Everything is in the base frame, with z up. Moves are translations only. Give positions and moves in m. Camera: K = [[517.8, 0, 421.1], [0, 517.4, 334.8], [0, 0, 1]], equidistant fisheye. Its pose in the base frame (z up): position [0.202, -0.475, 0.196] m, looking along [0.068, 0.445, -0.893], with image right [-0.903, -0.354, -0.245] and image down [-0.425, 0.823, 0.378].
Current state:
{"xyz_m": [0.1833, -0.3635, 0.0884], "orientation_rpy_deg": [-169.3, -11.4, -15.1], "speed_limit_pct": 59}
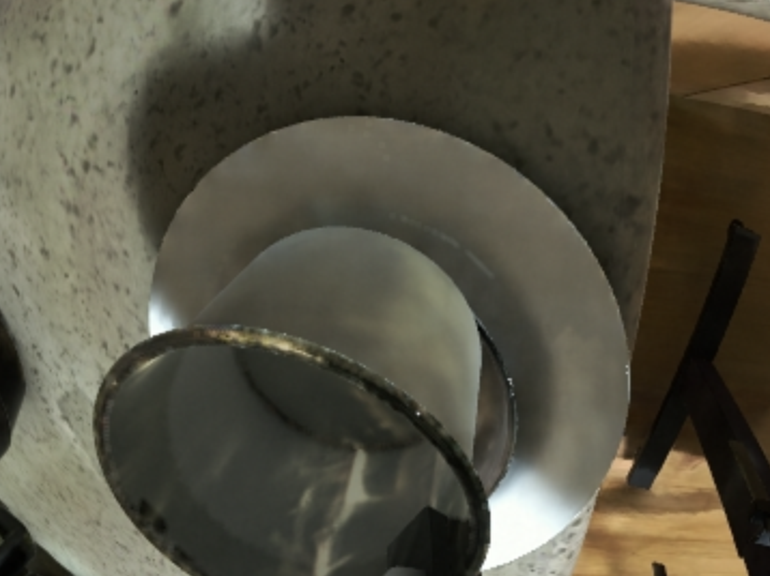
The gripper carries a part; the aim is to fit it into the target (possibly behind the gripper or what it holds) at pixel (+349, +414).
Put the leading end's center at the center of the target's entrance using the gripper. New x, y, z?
[0.1770, -0.3302, 0.0787]

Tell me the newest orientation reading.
[-169.3, -11.4, -15.1]
